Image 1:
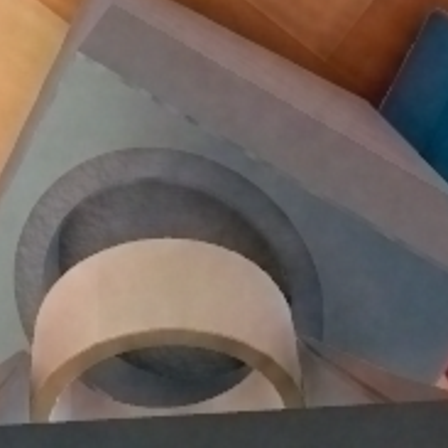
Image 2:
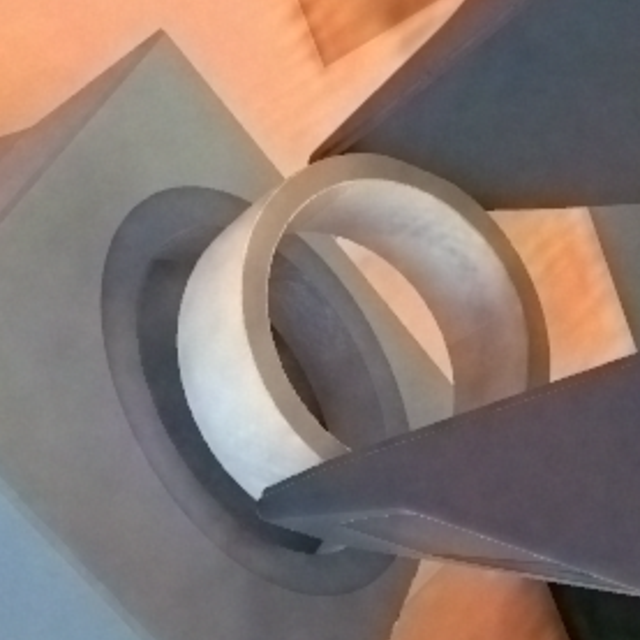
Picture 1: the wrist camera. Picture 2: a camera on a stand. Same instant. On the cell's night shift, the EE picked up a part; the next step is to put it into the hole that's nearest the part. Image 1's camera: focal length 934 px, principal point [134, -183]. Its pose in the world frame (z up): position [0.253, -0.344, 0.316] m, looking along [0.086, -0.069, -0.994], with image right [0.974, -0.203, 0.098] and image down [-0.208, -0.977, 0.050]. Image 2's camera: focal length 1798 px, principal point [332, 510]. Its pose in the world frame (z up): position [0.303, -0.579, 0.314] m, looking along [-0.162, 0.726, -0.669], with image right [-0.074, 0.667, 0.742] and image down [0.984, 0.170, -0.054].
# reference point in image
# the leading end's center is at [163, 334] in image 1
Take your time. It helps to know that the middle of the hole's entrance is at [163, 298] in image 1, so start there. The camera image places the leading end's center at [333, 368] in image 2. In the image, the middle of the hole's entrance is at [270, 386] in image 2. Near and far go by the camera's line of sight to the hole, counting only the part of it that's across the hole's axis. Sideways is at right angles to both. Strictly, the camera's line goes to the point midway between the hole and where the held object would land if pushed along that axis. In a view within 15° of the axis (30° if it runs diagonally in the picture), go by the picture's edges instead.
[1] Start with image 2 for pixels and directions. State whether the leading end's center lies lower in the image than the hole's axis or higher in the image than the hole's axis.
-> lower

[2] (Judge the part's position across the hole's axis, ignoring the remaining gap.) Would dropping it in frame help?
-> No

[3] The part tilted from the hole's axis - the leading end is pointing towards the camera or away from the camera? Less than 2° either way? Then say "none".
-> away

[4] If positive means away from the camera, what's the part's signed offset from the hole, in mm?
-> -0.7 mm

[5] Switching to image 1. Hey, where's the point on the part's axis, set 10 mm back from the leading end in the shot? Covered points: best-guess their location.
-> [166, 395]

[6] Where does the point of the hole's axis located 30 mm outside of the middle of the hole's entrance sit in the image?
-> [123, 436]

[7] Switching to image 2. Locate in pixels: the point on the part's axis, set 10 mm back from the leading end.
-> [378, 340]

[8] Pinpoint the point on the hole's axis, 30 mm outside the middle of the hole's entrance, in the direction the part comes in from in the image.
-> [467, 276]

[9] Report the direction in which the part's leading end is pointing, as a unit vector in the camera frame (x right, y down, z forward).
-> [-0.50, 0.24, 0.83]

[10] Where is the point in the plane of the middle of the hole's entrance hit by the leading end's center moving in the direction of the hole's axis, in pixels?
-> [274, 401]

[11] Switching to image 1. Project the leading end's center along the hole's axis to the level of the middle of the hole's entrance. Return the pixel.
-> [173, 296]

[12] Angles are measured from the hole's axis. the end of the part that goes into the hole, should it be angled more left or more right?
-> right

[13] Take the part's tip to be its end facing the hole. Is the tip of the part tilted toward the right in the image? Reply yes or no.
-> no

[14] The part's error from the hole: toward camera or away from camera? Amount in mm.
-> Toward camera, 1.1 mm.
